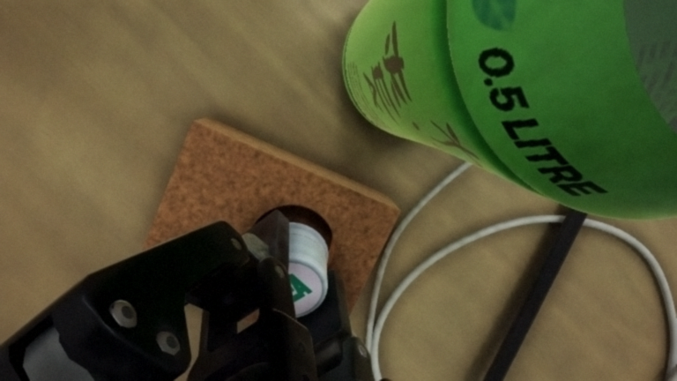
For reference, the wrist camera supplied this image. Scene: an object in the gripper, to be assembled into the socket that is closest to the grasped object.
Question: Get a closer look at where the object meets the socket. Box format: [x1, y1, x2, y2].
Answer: [200, 150, 370, 320]
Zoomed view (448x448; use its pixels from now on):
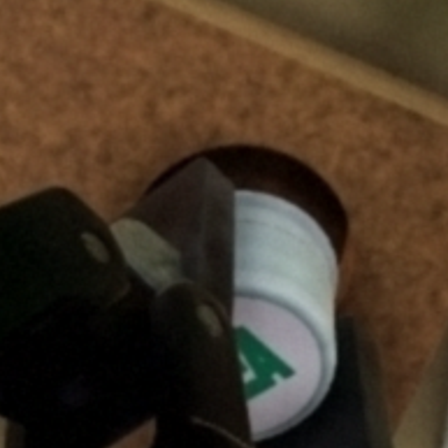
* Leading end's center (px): (237, 276)
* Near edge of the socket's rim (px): (245, 144)
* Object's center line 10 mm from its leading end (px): (236, 312)
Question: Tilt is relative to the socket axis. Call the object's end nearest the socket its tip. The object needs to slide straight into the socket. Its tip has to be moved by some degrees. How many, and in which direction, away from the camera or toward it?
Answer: 13 degrees, away from the camera.
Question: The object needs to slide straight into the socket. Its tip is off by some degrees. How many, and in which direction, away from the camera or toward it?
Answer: 13 degrees, toward the camera.
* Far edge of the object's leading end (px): (233, 357)
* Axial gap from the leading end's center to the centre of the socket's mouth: 4.1 mm
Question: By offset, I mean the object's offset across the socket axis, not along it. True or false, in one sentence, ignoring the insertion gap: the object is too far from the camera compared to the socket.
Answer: True, it is too far from the camera.
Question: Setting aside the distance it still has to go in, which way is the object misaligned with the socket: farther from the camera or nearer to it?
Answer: Farther
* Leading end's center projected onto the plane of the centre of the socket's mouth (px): (238, 267)
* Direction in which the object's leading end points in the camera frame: [-0.08, -0.43, 0.90]
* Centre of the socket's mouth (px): (240, 255)
